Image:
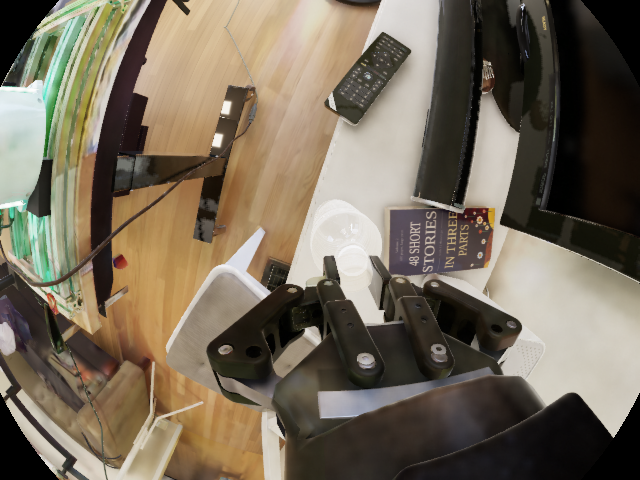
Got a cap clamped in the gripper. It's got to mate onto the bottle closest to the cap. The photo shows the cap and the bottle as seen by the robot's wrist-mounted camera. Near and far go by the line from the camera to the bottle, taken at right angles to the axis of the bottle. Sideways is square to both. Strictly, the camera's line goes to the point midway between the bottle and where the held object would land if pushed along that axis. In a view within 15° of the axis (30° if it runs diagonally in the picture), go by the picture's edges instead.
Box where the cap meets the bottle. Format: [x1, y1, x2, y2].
[310, 210, 410, 310]
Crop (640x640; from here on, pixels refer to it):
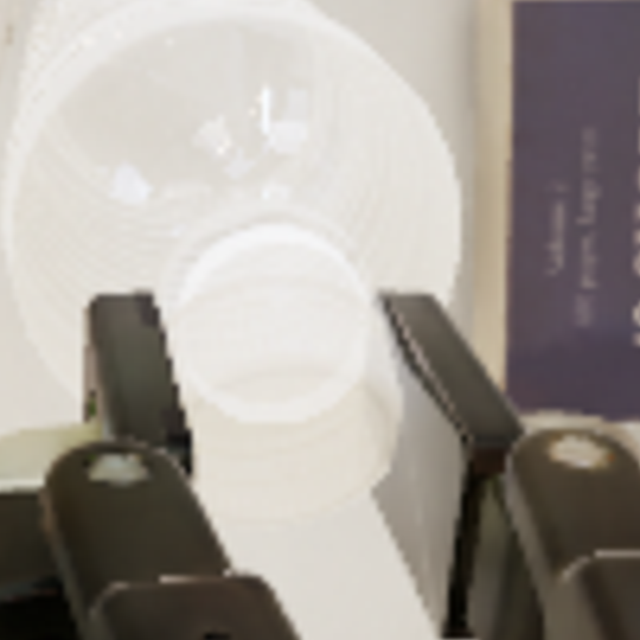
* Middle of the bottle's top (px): (277,335)
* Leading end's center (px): (263,371)
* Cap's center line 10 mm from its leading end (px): (277,440)
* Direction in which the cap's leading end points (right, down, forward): [-0.05, -0.62, 0.78]
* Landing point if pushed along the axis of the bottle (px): (254,346)

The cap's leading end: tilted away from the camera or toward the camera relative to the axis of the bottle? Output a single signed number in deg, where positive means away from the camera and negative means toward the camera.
-23.8
